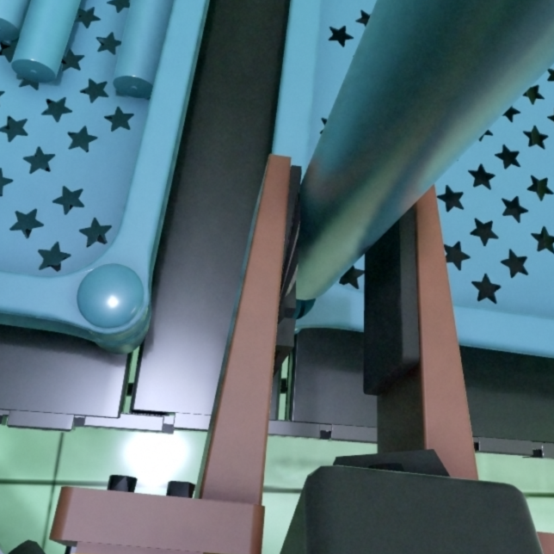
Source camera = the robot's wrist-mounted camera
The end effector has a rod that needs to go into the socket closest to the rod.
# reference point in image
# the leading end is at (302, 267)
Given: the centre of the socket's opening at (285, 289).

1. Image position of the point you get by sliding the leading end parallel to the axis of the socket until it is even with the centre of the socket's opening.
(281, 299)
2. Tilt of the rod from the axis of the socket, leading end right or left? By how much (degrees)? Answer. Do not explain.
0°
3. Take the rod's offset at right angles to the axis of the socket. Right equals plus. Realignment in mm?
1 mm
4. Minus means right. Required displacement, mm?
-1 mm
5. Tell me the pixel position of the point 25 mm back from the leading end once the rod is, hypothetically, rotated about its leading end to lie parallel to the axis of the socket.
(322, 236)
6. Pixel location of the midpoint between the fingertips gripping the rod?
(337, 202)
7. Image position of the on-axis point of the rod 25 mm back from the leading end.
(322, 237)
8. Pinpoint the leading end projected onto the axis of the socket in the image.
(306, 256)
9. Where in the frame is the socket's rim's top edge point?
(286, 258)
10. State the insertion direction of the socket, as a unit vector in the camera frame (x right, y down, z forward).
[-0.17, 0.44, 0.88]
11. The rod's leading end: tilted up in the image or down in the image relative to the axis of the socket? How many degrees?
1° up
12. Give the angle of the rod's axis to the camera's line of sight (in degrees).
19
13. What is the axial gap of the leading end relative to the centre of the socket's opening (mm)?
34
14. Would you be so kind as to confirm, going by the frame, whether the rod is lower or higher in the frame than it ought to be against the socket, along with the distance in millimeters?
Lower, 3 mm
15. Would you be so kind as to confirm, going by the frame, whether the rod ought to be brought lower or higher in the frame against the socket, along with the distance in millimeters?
Higher, 3 mm
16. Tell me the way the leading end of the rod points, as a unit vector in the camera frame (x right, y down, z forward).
[-0.17, 0.42, 0.89]
